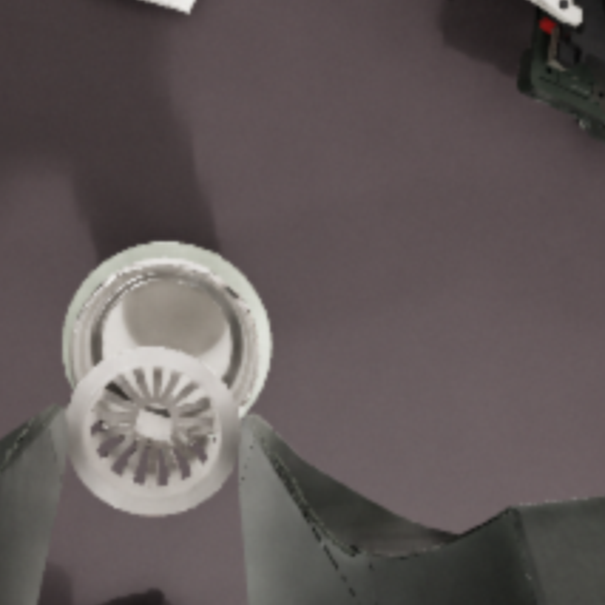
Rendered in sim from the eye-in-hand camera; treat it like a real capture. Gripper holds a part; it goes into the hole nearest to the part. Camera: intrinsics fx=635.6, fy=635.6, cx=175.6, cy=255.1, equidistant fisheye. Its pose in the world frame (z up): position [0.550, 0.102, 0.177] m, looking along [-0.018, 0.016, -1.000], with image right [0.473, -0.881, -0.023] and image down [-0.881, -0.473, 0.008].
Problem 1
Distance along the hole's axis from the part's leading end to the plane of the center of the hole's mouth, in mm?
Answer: Can't tell exactly when looking along the axis: about 0 to 15 mm. A look from the side would settle it.
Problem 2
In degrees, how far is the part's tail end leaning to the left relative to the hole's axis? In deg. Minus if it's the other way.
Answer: -0.4
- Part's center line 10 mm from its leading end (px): (153, 427)
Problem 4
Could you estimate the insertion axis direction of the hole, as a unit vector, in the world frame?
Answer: [0.00, 0.00, -1.00]
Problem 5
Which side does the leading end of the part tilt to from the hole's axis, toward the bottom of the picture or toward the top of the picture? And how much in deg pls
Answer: 0.7° down
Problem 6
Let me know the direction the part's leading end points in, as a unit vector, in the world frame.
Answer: [-0.01, 0.00, -1.00]
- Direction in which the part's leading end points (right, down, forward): [0.02, 0.00, 1.00]
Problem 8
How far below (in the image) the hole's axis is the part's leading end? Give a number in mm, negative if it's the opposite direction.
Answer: 16.1
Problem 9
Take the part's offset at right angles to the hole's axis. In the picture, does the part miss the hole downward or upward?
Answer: It misses downward in the picture.
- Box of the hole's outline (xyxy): [73, 266, 254, 444]
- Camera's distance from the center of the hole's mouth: 16.6 cm
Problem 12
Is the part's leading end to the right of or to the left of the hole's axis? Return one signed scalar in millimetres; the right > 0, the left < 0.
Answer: -2.2
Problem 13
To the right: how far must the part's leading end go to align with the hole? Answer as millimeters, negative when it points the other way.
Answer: 2.2
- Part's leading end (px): (155, 417)
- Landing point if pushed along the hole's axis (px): (155, 416)
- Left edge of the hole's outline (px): (72, 356)
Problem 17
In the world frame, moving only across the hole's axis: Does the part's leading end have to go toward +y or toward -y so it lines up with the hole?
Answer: +y
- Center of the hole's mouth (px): (163, 357)
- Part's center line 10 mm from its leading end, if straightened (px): (153, 427)
